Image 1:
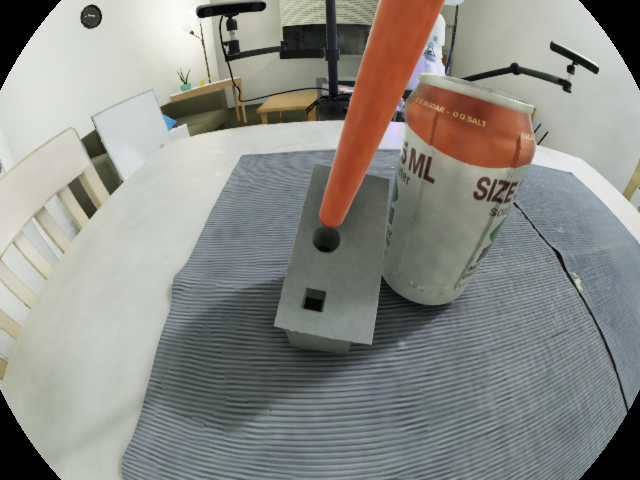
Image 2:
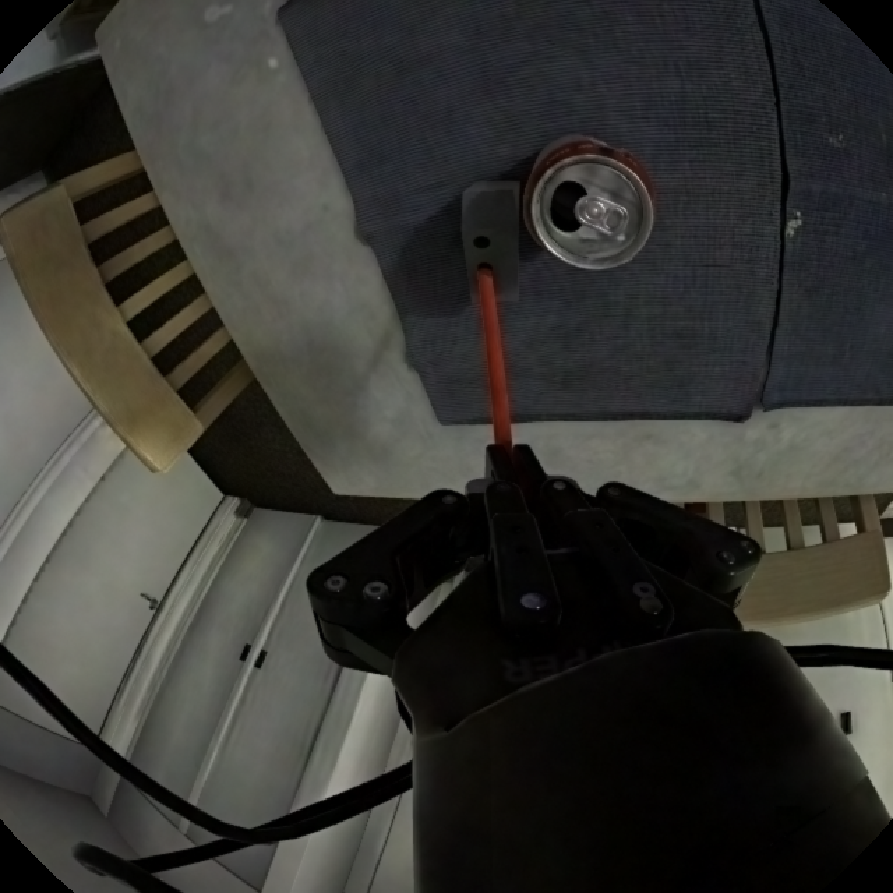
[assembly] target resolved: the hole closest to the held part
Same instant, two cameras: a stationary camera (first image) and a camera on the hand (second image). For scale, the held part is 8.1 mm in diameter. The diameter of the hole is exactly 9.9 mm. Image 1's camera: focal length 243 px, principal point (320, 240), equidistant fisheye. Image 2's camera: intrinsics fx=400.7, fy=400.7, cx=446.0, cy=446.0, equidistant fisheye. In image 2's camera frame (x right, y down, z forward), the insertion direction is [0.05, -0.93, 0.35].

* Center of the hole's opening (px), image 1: (326, 239)
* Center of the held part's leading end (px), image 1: (330, 217)
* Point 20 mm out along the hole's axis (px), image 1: (331, 211)
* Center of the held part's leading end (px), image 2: (484, 271)
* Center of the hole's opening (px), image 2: (484, 268)
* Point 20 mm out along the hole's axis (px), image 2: (484, 291)
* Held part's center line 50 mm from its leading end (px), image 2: (492, 336)
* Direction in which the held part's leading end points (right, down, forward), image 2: [-0.03, -0.93, 0.37]
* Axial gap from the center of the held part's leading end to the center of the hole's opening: 7.9 mm
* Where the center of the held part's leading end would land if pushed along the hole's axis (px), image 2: (484, 263)
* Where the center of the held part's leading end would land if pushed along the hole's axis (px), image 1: (328, 227)
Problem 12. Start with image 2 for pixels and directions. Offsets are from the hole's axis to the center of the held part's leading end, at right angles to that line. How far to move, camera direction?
4.4 mm away from the camera.
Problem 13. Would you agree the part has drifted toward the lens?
Yes
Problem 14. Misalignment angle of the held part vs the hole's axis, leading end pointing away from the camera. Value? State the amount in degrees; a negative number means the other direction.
0.9
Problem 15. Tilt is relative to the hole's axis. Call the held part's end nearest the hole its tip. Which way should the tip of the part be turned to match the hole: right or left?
Right
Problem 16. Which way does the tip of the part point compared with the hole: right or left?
Left
